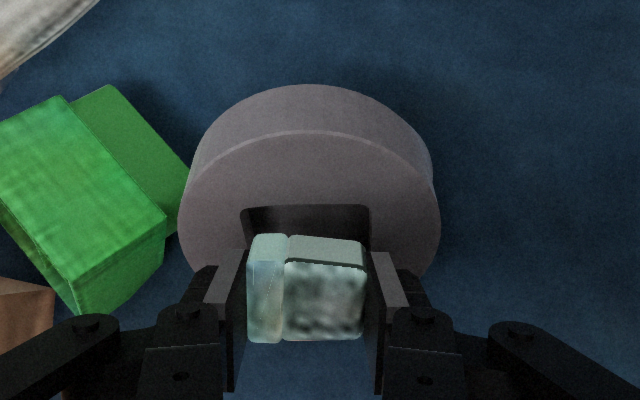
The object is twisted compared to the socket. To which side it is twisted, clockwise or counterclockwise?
Clockwise
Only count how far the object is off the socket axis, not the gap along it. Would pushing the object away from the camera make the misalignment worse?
Yes
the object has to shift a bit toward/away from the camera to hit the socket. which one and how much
toward, 5.9 mm
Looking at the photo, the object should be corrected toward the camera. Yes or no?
Yes
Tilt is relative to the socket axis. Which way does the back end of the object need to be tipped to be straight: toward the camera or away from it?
The back end needs to be tipped away from the camera.
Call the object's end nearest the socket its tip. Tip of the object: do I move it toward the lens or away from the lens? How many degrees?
Toward the lens, 21°
